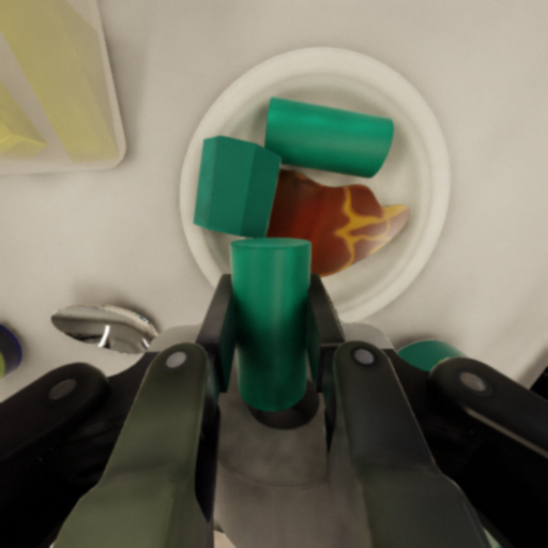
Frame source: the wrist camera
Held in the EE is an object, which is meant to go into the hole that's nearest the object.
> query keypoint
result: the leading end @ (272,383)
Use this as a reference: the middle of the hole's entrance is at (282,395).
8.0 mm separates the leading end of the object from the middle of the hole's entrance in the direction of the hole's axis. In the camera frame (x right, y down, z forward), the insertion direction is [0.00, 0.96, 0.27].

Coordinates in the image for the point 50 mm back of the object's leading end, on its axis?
(270,268)
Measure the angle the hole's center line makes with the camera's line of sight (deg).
46°
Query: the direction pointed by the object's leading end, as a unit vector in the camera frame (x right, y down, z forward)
[0.01, 0.96, 0.27]
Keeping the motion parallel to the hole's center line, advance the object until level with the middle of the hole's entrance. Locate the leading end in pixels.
(272,398)
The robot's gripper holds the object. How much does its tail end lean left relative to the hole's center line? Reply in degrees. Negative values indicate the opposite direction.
0
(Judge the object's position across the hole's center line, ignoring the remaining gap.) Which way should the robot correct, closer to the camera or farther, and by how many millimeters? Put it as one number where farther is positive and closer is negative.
+1.8 mm
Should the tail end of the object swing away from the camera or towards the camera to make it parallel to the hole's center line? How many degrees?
0°
